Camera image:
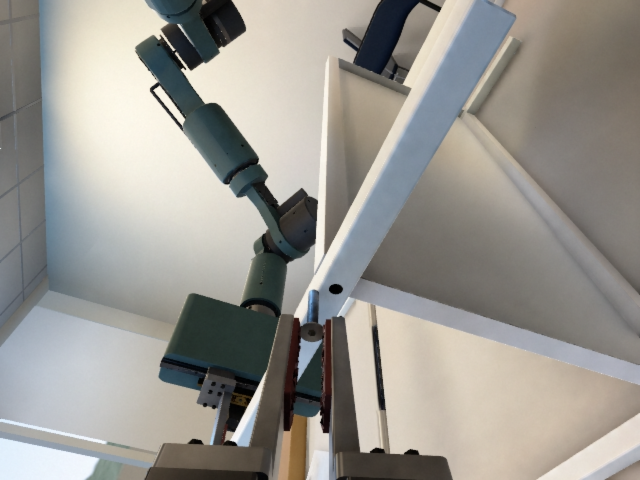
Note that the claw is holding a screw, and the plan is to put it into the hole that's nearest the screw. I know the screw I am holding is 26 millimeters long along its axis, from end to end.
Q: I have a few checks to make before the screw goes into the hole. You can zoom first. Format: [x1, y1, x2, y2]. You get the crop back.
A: [260, 260, 360, 360]
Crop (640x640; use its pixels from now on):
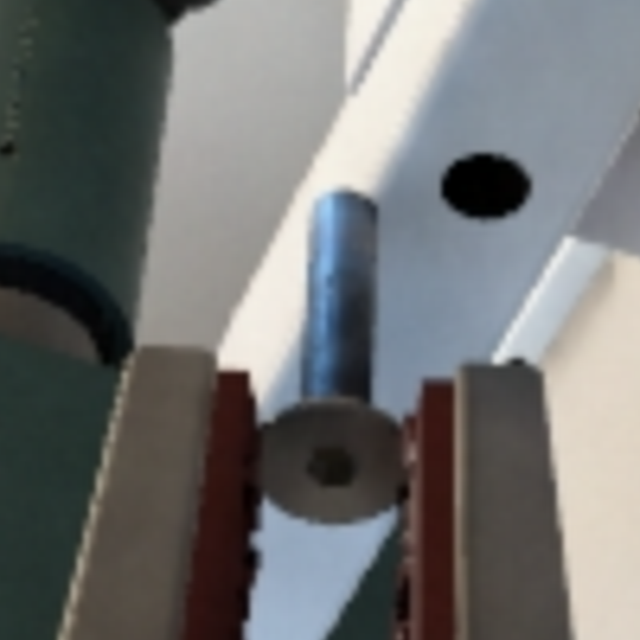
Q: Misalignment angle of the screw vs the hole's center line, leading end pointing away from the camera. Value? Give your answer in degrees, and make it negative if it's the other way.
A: 4
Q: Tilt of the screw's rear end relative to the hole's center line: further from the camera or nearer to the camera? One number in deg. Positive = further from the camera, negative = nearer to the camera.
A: -4
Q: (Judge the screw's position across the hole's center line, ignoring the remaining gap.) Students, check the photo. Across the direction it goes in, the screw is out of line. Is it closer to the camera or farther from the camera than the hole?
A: Farther
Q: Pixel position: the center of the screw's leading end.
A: (344, 210)
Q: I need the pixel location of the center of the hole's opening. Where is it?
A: (486, 187)
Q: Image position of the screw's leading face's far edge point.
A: (344, 237)
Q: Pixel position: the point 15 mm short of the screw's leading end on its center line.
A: (338, 351)
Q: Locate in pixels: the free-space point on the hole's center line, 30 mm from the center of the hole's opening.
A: (490, 516)
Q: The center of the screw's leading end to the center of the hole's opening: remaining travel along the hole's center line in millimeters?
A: 1.1 mm
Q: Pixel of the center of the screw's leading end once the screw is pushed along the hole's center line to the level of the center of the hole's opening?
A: (345, 199)
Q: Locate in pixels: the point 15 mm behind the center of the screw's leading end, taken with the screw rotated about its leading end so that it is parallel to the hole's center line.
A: (336, 364)
